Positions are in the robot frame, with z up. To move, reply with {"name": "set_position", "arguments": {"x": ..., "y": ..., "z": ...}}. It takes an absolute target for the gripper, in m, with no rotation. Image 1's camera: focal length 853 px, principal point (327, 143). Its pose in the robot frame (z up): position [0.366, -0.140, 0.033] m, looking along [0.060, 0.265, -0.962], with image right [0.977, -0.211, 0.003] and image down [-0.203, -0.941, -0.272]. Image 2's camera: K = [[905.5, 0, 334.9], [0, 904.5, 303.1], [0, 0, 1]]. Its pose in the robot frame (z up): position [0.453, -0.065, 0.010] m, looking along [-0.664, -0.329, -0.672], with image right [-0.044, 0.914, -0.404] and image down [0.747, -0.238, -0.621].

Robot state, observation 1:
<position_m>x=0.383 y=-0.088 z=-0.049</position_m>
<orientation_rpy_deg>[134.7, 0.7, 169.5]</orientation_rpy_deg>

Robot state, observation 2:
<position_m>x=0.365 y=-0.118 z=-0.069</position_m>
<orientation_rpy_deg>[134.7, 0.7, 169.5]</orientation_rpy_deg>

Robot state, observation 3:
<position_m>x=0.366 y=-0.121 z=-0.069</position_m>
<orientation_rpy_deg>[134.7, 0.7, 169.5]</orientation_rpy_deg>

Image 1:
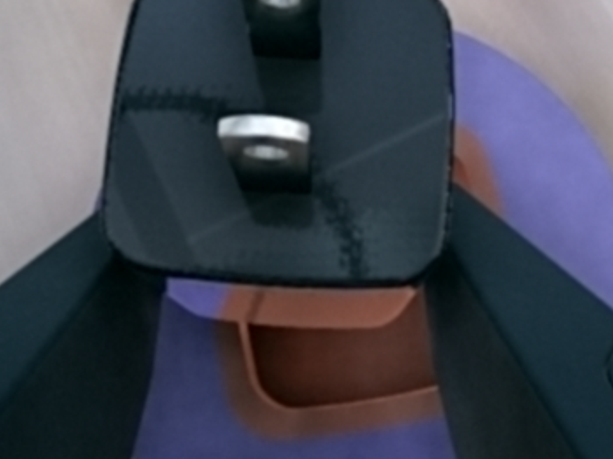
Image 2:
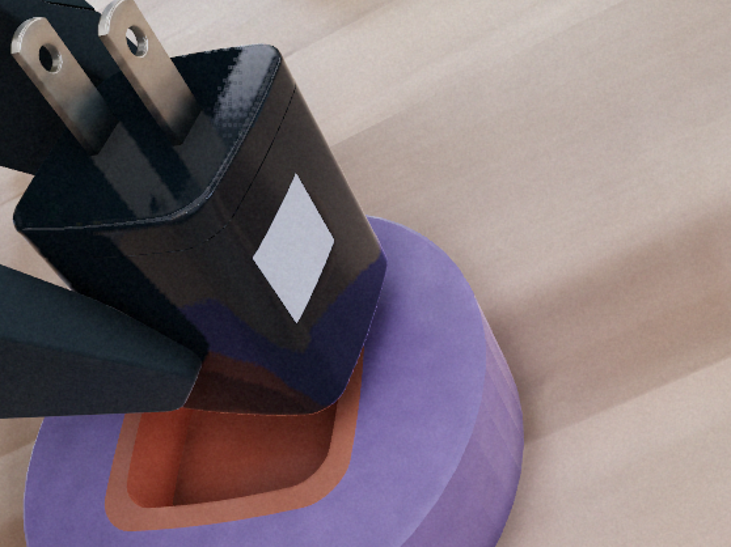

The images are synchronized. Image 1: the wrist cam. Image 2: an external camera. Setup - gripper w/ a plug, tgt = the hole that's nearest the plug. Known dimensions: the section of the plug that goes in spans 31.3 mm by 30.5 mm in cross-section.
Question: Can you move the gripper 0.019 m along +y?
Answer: {"name": "set_position", "arguments": {"x": 0.366, "y": -0.102, "z": -0.069}}
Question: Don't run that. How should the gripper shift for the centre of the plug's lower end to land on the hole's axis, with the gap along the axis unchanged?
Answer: {"name": "set_position", "arguments": {"x": 0.373, "y": -0.130, "z": -0.069}}
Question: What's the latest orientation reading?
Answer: [134.7, 0.7, 169.5]
